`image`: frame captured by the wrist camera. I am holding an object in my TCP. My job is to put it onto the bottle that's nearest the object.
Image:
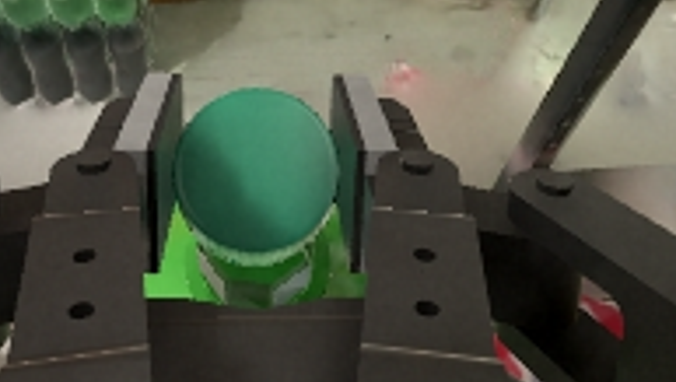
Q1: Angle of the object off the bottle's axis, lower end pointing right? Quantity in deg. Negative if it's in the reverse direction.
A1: 0

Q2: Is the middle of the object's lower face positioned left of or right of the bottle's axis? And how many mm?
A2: 0.6 mm left

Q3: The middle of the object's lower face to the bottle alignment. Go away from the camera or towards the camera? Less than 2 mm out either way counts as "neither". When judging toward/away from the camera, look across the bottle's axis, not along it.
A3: towards

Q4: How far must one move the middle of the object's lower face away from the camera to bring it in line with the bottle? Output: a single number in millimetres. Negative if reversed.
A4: -3.7

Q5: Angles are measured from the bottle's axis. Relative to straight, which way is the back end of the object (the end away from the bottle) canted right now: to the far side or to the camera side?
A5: Camera side

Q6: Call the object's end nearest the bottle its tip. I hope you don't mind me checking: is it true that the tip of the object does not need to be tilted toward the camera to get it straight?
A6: No

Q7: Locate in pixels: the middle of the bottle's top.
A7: (258, 231)

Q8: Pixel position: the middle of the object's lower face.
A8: (256, 182)

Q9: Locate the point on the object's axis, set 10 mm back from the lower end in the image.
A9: (256, 173)

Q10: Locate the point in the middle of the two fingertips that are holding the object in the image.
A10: (257, 131)

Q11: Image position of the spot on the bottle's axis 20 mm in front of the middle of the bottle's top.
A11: (259, 187)

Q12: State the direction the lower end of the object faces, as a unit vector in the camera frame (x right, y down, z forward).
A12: [-0.04, 0.39, 0.92]
